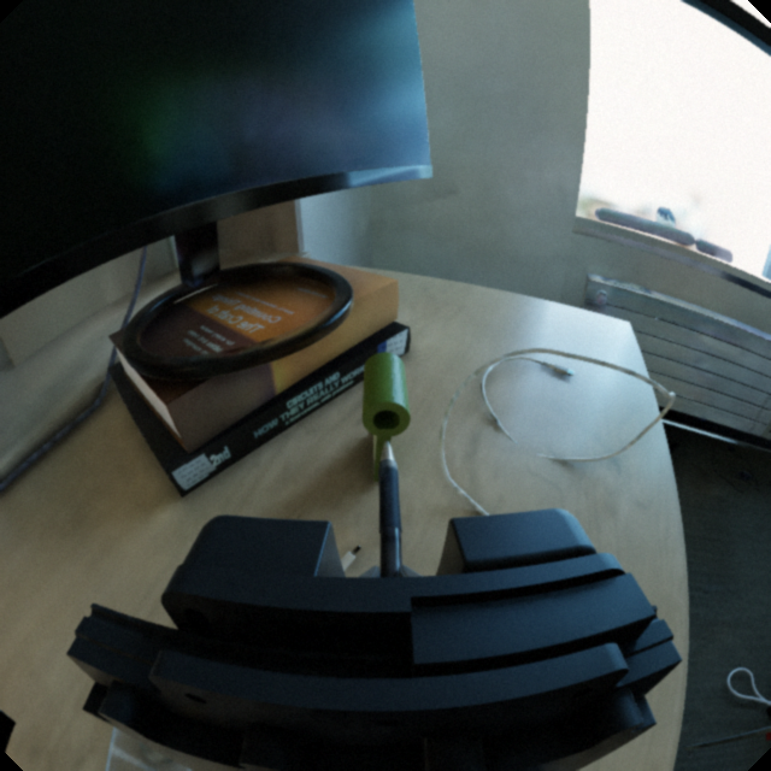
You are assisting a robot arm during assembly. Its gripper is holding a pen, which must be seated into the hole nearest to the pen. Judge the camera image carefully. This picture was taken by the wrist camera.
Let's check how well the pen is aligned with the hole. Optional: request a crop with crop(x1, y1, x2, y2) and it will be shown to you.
crop(330, 370, 460, 500)
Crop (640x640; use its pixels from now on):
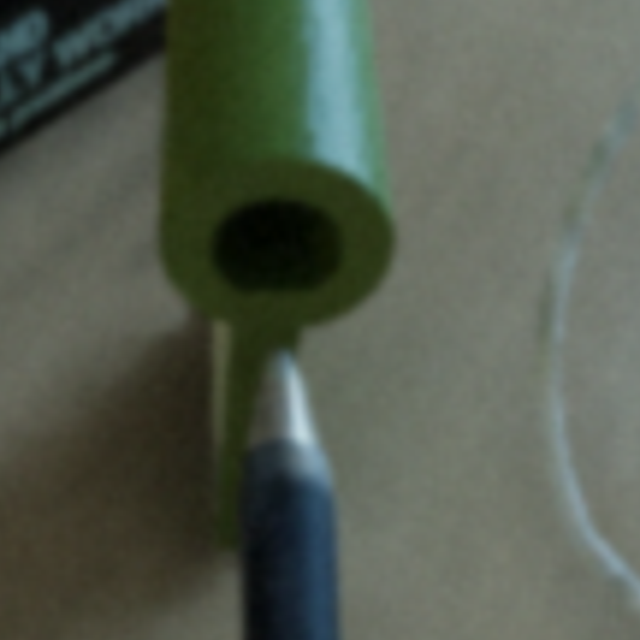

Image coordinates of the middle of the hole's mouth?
(277, 250)

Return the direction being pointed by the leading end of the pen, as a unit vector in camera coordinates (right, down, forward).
[-0.01, -0.63, 0.77]

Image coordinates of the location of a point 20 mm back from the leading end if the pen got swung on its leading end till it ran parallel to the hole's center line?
(285, 488)

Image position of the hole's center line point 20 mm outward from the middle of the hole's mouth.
(282, 375)

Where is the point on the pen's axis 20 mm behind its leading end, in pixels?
(282, 492)

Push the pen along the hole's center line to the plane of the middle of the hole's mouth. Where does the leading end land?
(278, 310)

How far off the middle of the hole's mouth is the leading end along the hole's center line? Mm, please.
8 mm

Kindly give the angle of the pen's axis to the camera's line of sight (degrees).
48

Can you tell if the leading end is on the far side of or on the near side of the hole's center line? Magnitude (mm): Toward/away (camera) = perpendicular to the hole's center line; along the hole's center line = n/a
10 mm to the far side

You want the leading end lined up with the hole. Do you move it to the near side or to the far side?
near side
